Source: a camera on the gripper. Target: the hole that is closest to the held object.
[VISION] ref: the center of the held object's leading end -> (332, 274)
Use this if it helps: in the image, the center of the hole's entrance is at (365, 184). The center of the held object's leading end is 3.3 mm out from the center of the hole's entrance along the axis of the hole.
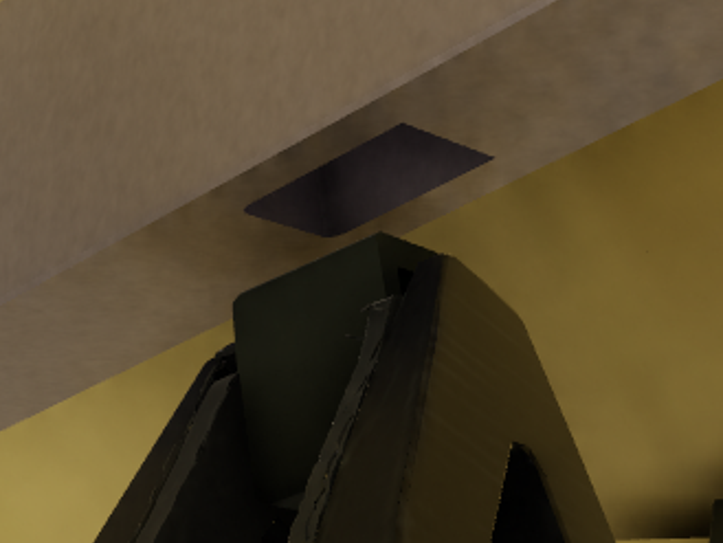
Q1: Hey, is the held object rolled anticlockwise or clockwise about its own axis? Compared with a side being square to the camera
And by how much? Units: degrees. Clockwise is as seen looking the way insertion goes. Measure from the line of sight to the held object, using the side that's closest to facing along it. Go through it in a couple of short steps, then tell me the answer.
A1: Across its leading end, its midline runs from (260, 305) to (408, 241)
Square to the camera, that would run from (238, 289) to (426, 259)
So it's rolled about 35° anticlockwise
Answer: Anticlockwise, 35°
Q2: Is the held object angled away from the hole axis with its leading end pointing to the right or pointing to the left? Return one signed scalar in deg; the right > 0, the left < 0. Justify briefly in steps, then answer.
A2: Leading end at (332, 274)
10 mm back along its center line: (350, 391)
If it were straight, that would be at (347, 391)
The difference has a component of 2.7 px to the right
At about 12.32 px/mm, that's 2.7 / 12.32 = 0.2 mm
Its tail end leans asin(0.2 / 10) = 1° that way, so its leading end points to the left
Answer: -1
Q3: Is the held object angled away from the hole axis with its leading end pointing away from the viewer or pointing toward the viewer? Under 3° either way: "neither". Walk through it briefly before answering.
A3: If it were straight, the held object would be seen about 68° from end-on
It's seen about 69° from end-on
Its tail end leans 69 - 68 = 1° away from the viewer, so its leading end points toward the viewer
Answer: neither
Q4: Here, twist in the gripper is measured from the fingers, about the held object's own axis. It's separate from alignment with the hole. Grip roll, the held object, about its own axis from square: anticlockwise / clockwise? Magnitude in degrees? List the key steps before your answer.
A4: Across its leading end, its midline runs from (260, 305) to (408, 241)
Square in the fingers, that would run from (259, 305) to (409, 242)
So it's rolled about 1° anticlockwise
Answer: Anticlockwise, 1°
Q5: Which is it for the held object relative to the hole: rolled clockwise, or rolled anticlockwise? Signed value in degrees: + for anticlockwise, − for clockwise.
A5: -5
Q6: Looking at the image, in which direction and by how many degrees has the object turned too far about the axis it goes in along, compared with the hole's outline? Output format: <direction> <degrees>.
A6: clockwise 5
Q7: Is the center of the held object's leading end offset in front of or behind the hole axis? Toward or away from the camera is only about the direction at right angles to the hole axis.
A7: Behind
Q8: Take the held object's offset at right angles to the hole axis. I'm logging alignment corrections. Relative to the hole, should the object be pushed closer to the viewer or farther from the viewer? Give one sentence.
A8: It should be pushed closer to the viewer.
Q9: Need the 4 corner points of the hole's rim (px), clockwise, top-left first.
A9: (236, 210), (402, 122), (495, 157), (332, 239)
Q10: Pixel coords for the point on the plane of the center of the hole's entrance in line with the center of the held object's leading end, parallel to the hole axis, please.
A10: (328, 238)
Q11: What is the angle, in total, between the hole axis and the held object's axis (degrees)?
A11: 1°
